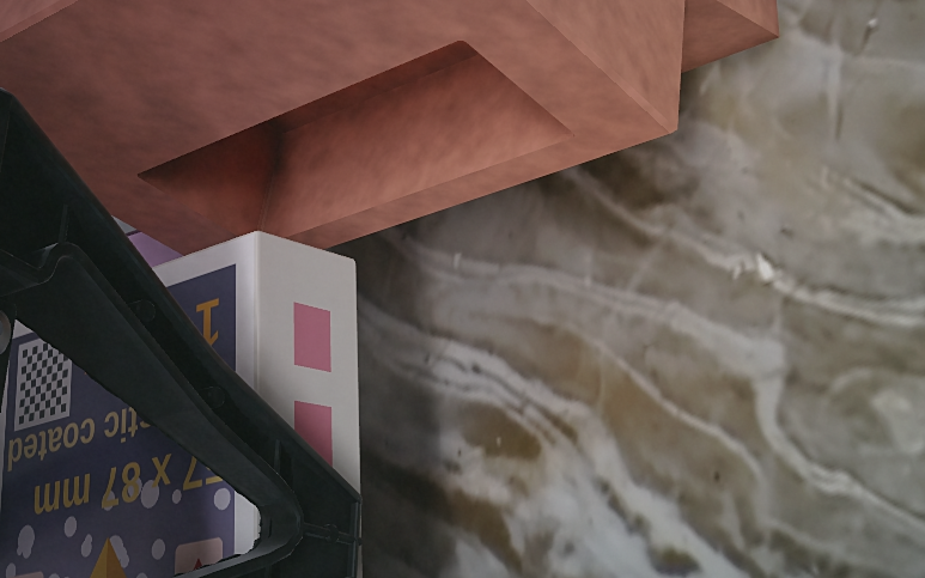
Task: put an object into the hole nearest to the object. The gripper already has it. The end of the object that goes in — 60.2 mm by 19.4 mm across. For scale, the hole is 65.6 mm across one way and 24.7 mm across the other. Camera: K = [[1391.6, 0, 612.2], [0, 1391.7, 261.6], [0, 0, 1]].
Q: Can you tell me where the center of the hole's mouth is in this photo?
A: [346, 156]
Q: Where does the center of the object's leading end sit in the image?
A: [170, 290]
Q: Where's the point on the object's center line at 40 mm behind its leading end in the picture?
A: [164, 553]
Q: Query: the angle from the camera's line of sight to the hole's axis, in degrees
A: 58°
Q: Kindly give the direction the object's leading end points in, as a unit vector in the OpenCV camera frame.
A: [-0.08, -0.95, 0.30]
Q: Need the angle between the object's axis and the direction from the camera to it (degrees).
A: 73°
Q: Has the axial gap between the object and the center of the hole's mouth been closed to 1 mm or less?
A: No
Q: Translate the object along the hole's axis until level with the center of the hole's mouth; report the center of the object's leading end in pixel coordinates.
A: [189, 215]
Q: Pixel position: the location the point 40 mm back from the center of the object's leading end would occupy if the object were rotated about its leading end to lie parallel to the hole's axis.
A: [105, 541]
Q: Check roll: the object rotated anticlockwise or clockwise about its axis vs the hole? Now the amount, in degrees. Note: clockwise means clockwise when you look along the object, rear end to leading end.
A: Clockwise, 1°
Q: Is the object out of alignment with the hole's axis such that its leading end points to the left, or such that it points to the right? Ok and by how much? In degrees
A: Left, 12°
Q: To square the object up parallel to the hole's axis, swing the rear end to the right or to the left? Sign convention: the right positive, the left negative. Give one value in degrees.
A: -12
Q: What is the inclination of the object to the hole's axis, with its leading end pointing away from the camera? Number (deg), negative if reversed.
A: -8
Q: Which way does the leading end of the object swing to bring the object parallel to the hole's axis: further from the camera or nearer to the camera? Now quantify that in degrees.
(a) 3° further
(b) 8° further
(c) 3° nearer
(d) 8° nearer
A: b
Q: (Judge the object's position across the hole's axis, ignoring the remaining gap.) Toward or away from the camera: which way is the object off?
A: Away from the camera
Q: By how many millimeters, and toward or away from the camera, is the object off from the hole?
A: 28 mm away from the camera.
